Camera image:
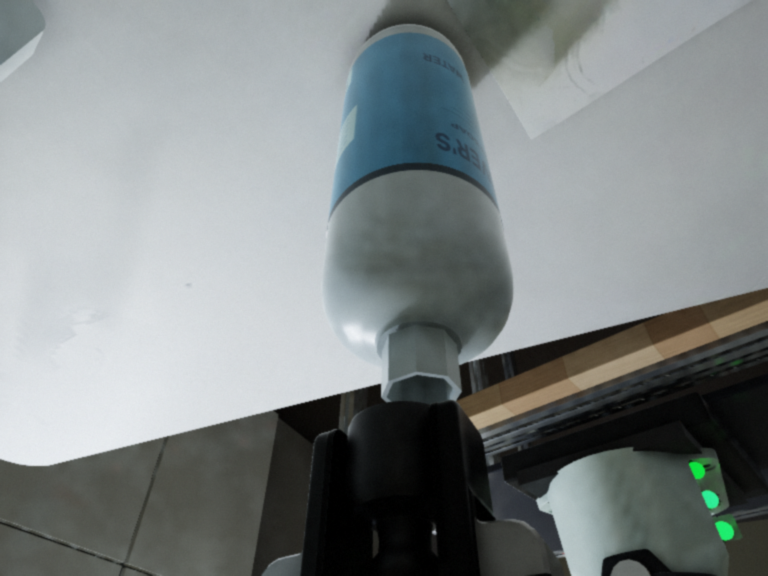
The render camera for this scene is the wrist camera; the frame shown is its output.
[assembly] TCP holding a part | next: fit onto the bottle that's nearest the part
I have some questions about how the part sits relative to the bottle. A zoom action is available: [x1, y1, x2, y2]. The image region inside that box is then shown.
[150, 186, 540, 576]
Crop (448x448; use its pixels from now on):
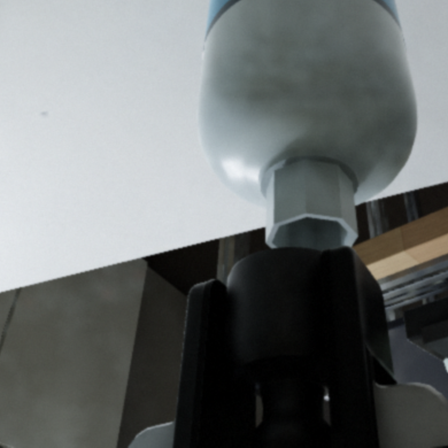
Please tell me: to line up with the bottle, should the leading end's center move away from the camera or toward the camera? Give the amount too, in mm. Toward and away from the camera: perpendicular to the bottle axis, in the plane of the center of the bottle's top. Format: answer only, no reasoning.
away, 4.2 mm
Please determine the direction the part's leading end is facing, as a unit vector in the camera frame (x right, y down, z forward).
[0.00, -0.73, 0.69]
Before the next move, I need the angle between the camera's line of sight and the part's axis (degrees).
62 degrees
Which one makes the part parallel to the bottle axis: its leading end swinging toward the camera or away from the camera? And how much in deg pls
0 degrees
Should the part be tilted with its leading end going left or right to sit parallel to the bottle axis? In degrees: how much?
right, 1 degree
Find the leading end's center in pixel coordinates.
(289, 276)
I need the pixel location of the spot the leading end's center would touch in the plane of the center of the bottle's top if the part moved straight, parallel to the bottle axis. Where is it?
(288, 230)
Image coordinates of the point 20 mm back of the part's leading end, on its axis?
(291, 367)
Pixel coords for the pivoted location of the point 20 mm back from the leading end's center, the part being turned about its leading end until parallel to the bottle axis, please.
(290, 367)
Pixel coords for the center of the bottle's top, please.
(311, 239)
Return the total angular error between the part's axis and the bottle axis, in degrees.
1 degree
